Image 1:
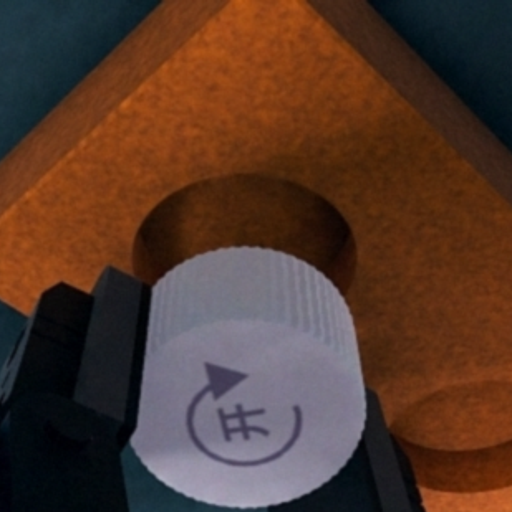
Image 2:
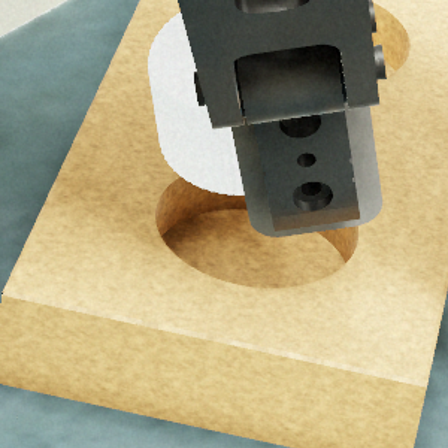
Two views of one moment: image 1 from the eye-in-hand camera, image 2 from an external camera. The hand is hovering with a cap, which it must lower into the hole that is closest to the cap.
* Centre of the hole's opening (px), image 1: [244, 264]
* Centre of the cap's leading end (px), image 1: [243, 343]
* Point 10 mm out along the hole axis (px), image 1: [243, 308]
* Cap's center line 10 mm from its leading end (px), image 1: [243, 383]
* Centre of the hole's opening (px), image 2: [257, 222]
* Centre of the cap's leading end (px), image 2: [252, 131]
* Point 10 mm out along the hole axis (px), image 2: [264, 177]
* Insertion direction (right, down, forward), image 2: [-0.15, 0.77, 0.62]
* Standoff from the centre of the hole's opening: 0.0212 m
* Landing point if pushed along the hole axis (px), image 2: [238, 228]
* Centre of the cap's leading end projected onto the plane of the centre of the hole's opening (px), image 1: [244, 245]
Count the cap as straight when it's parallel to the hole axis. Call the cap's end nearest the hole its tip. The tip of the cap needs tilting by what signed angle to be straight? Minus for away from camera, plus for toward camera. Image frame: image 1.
+14°
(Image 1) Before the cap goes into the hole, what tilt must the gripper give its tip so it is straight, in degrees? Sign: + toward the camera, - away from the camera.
+14°
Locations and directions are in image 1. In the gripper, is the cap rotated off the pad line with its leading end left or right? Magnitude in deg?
1° right
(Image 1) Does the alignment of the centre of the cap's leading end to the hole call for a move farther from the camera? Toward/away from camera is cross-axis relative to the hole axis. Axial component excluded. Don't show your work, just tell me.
Yes
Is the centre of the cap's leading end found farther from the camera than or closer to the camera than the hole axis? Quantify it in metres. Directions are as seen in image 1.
0.0040 m closer
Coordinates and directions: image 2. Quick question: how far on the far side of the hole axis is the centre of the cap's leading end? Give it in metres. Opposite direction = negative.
-0.0025
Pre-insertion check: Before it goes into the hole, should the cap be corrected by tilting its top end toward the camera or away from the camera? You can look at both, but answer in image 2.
Its top end should be tilted 9° away from the camera.
